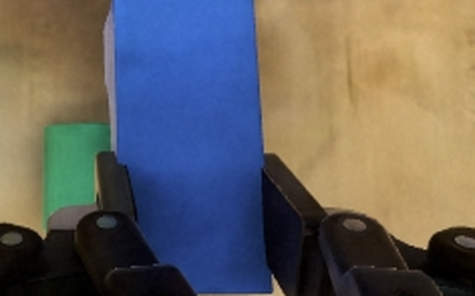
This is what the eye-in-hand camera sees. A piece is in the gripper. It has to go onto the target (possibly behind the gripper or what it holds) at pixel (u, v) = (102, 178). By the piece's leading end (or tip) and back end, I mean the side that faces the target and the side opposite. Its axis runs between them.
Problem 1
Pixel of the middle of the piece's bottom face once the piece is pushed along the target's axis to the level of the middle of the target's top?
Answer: [159, 146]
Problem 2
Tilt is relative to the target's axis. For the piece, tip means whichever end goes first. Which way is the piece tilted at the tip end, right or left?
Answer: Right
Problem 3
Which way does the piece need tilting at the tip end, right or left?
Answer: Left
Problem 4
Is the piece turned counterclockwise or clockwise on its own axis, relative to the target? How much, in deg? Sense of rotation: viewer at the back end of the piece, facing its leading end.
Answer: 0.9° counterclockwise
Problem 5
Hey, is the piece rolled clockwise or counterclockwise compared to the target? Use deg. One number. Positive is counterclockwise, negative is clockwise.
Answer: 0.9
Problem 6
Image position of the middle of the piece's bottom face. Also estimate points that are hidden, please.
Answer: [165, 145]
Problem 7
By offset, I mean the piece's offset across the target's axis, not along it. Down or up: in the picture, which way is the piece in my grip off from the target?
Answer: up
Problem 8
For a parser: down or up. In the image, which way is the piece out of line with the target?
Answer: up
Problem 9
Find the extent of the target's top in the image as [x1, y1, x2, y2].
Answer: [84, 123, 121, 235]
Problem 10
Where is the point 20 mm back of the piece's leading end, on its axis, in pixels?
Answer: [177, 142]
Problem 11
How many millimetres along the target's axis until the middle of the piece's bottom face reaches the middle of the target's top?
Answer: Hard to tell when looking along the axis: probably 0 to 17 mm. A side view would help.
